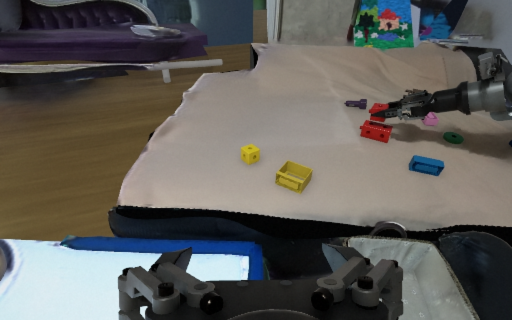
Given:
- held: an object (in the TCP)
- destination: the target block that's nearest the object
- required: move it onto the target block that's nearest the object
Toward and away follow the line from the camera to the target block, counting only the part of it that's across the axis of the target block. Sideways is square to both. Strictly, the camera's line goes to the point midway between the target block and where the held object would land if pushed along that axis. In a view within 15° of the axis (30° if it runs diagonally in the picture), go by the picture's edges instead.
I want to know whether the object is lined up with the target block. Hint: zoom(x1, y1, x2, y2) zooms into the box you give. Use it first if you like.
zoom(330, 60, 430, 160)
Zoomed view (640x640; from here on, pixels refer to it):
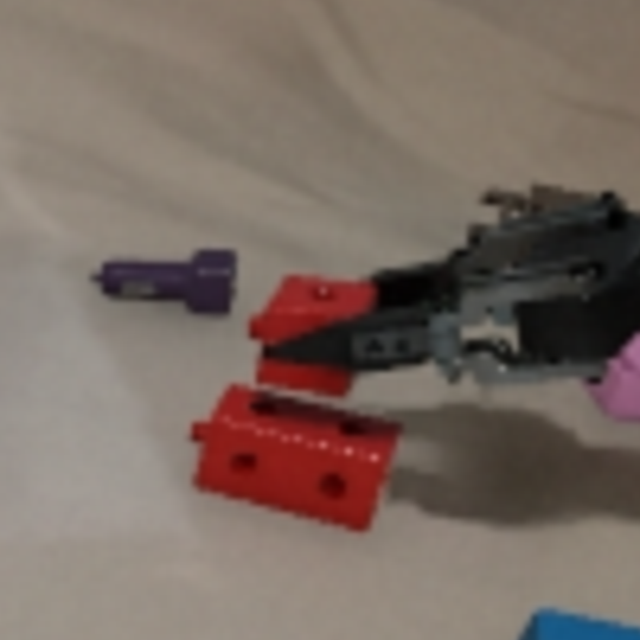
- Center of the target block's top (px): [306, 418]
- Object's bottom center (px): [310, 376]
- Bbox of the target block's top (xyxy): [209, 380, 404, 458]
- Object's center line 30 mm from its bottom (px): [320, 305]
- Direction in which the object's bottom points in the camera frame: [0.08, 0.84, 0.53]
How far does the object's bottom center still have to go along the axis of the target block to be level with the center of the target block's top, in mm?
Can't tell exactly from this far: probably 0 to 48 mm. A closer look would help.
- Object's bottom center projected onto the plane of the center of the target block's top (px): [299, 416]
